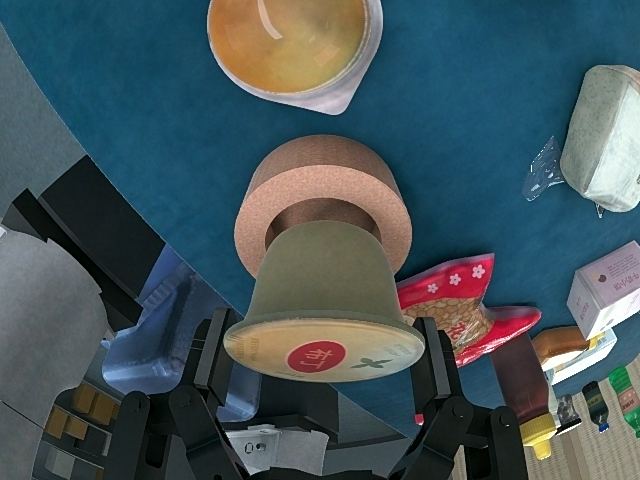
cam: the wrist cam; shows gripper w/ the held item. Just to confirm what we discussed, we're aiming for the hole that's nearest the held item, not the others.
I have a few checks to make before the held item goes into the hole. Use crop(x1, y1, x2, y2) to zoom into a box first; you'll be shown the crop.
crop(180, 110, 490, 420)
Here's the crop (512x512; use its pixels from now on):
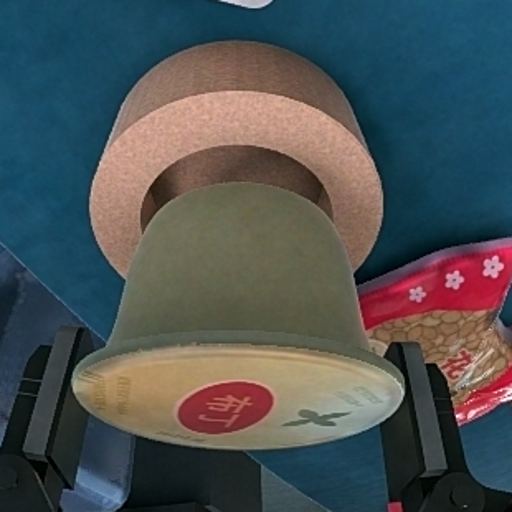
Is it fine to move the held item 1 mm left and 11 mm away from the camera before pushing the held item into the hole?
No. Swing the held item's back end 10.1 degrees toward the camera, pivoting on its leading end. Then make that move, and slide it straight in.
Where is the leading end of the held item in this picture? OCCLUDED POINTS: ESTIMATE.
[241, 243]
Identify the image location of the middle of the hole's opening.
[236, 227]
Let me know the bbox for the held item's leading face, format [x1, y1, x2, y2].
[148, 178, 335, 291]
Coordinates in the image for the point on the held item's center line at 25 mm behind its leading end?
[239, 321]
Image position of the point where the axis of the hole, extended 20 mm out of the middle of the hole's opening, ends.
[237, 271]
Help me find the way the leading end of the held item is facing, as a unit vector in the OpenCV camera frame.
[0.03, -0.77, 0.64]
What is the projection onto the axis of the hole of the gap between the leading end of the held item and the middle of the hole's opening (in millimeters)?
19
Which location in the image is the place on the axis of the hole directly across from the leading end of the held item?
[237, 269]
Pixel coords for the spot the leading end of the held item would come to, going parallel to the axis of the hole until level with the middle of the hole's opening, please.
[240, 201]
